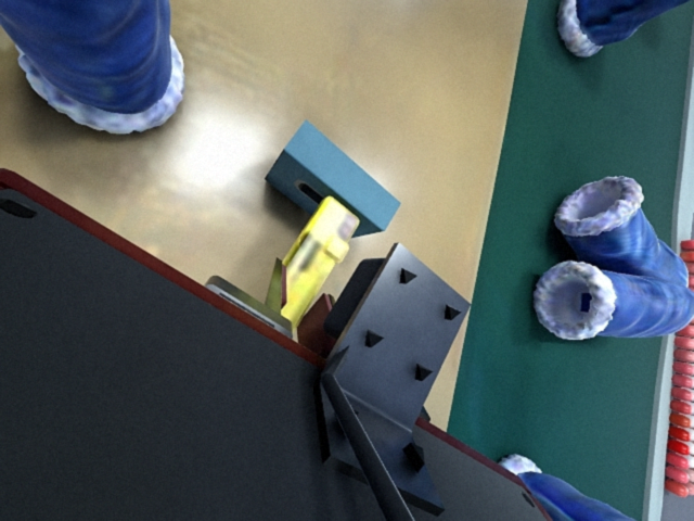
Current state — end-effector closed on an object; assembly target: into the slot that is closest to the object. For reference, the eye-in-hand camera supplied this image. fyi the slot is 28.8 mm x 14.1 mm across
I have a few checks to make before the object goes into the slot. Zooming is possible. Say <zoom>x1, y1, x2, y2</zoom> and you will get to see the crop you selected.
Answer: <zoom>260, 120, 450, 310</zoom>
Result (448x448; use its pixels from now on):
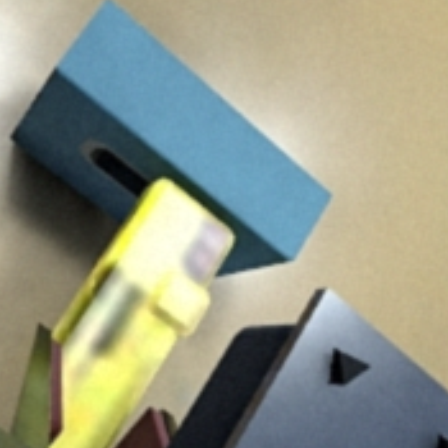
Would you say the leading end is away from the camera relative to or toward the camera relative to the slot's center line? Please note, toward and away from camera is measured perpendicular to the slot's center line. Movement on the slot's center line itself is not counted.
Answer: Toward
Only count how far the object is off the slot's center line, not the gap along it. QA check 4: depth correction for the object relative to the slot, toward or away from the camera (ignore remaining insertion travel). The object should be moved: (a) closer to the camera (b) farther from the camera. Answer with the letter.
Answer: b
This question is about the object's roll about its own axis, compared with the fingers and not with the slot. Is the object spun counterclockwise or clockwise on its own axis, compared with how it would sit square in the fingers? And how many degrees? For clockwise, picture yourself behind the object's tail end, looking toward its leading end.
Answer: Clockwise, 1°
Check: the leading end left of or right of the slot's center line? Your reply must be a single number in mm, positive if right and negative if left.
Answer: 15.2
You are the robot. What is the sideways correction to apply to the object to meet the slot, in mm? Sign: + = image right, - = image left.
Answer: -15.2 mm
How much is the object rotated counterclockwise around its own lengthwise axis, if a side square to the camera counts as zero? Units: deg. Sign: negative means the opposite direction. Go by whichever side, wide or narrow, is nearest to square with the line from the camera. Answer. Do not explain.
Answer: -16
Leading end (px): x=196, y=207
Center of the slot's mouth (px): x=137, y=185
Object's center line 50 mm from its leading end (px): x=86, y=382
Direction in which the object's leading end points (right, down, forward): [0.49, -0.83, 0.25]
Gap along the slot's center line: 2.3 mm
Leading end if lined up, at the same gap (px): x=132, y=192
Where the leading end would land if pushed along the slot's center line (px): x=200, y=199
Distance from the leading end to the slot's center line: 22.5 mm
